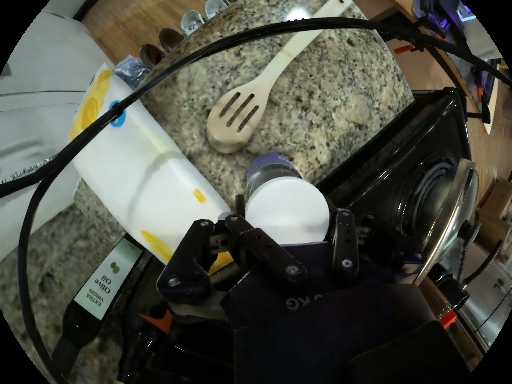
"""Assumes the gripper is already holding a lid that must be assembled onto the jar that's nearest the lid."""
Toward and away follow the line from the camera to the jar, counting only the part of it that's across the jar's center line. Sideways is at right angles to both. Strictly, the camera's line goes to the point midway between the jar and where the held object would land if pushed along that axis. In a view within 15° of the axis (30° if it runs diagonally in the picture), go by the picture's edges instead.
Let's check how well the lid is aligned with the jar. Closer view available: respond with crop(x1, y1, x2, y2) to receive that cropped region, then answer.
crop(200, 100, 340, 240)
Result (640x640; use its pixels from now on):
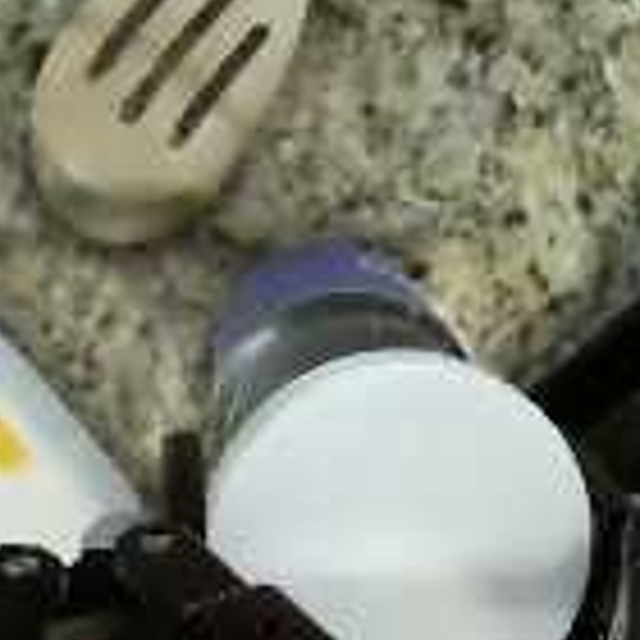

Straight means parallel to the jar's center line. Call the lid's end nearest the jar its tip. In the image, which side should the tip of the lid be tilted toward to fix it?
Right

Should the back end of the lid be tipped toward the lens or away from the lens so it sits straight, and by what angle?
Away from the lens, 10°

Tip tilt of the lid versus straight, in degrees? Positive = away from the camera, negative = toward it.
+10°

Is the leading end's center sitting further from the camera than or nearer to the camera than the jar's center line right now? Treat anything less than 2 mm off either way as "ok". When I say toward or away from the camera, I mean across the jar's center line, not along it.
nearer

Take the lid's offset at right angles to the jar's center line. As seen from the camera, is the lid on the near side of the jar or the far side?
near

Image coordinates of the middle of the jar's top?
(359, 456)

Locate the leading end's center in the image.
(392, 545)

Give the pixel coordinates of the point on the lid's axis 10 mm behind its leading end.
(406, 565)

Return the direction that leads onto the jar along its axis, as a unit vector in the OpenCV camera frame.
[-0.05, -0.37, 0.93]

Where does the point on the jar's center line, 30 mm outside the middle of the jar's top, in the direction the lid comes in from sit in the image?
(384, 522)

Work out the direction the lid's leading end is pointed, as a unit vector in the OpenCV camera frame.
[-0.07, -0.18, 0.98]

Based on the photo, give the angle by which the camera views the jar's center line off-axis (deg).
26

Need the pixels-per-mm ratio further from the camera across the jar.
4.2

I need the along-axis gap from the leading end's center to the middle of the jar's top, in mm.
45

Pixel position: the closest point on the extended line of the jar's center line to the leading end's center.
(400, 563)

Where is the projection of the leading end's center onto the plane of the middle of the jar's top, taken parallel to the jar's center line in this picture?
(353, 440)
